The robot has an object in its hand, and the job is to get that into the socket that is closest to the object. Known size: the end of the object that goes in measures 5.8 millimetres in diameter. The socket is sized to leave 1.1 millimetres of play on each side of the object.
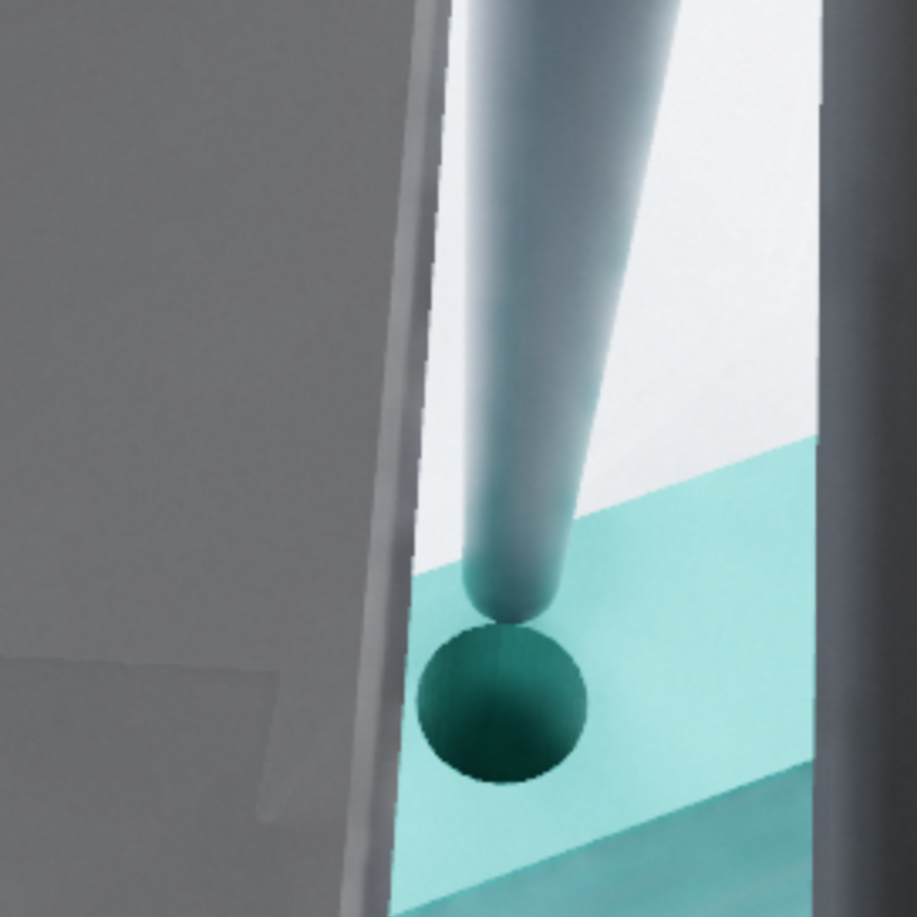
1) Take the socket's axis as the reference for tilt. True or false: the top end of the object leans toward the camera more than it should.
True

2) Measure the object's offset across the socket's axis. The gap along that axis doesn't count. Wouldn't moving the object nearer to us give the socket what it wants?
Yes

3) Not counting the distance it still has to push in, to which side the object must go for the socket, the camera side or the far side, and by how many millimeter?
To the camera side, 4 mm.

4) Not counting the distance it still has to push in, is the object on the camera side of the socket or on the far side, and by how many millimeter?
On the far side, 4 mm.
